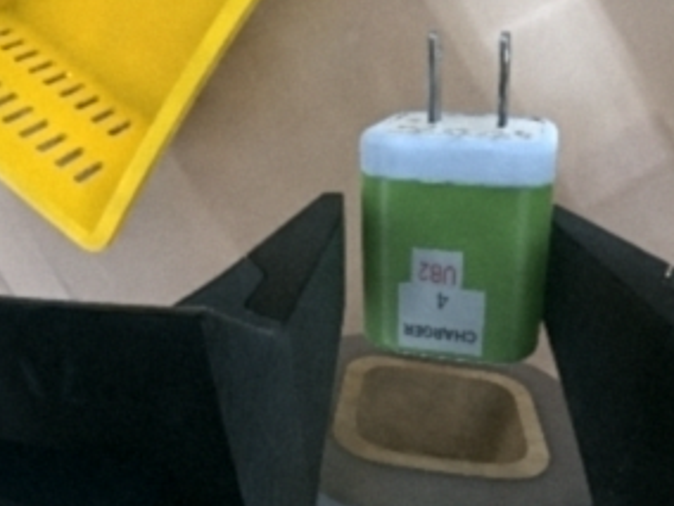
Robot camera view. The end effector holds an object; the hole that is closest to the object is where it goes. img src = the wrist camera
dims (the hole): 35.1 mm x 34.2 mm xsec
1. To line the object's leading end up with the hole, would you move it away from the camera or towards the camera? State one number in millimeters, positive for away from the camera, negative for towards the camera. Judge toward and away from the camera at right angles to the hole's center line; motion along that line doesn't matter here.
0.4
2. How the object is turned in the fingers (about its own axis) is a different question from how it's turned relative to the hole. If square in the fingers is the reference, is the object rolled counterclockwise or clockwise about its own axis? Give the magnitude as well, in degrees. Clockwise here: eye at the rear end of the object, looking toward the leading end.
14 deg clockwise
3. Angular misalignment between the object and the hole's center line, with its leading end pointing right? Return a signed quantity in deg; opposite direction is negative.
8
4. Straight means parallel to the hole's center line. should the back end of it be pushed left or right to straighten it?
right
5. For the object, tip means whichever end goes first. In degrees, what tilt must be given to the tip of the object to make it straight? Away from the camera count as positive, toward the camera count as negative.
-5°
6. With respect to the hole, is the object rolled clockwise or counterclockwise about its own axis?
Clockwise
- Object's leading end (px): (457, 323)
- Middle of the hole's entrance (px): (441, 410)
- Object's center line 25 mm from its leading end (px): (462, 202)
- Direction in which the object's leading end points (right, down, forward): [0.00, 0.96, 0.28]
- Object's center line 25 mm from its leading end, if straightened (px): (483, 202)
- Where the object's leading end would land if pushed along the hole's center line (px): (438, 411)
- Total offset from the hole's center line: 0.8 mm
